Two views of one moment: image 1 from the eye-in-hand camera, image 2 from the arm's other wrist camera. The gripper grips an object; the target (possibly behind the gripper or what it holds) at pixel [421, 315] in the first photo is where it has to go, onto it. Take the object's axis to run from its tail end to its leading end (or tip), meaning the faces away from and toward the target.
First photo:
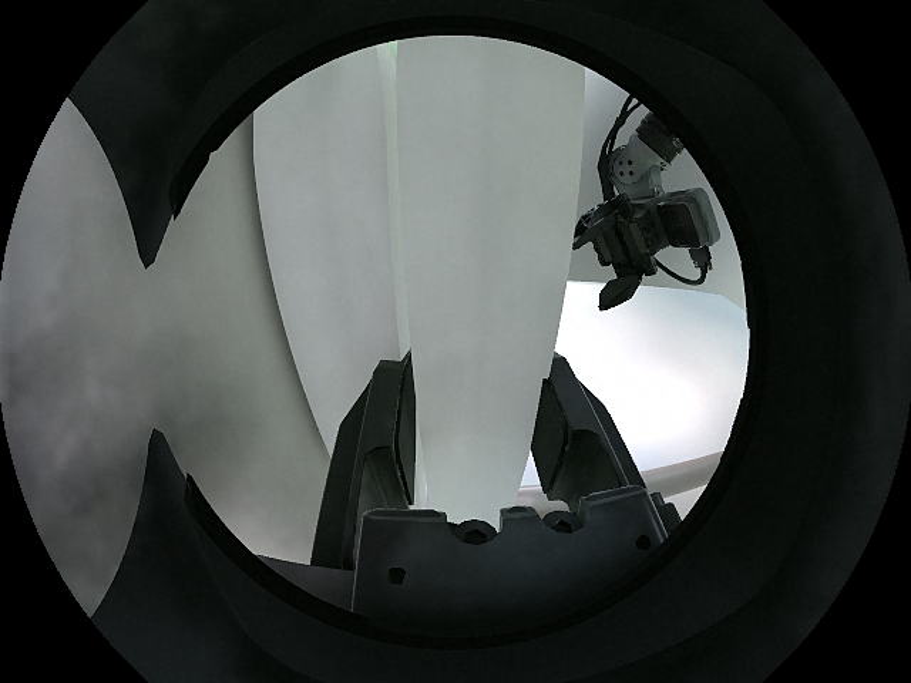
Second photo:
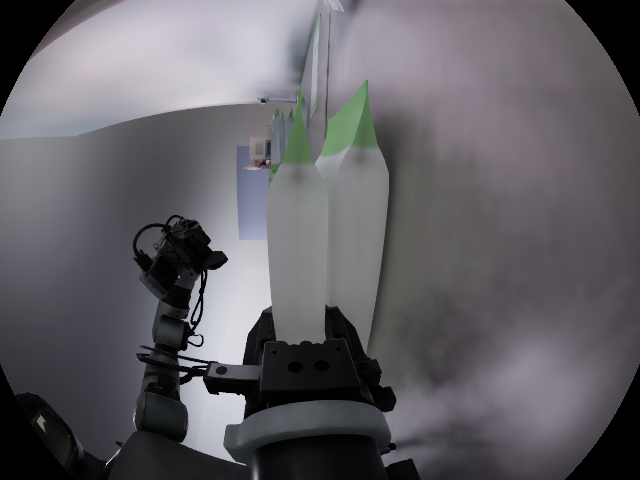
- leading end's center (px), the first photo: (424, 300)
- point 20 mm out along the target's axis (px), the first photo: (461, 314)
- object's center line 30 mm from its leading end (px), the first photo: (494, 299)
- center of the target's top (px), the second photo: (316, 269)
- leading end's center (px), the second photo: (314, 290)
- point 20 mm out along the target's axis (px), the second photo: (295, 269)
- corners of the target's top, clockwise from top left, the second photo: (311, 168), (335, 169), (323, 389), (308, 309)
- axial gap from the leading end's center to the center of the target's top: 3.2 mm
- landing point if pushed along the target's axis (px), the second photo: (318, 290)
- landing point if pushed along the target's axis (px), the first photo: (417, 300)

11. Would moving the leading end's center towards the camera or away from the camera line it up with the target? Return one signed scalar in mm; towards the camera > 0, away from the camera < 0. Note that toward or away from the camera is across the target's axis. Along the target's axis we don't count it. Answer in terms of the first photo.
-19.4

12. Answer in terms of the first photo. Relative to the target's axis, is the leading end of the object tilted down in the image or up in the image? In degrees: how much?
down, 1 degree

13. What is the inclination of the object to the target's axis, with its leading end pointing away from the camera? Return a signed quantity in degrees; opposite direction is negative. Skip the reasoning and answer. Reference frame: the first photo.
0

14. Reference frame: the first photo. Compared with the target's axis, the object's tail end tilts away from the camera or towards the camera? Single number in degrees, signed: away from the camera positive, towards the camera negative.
0
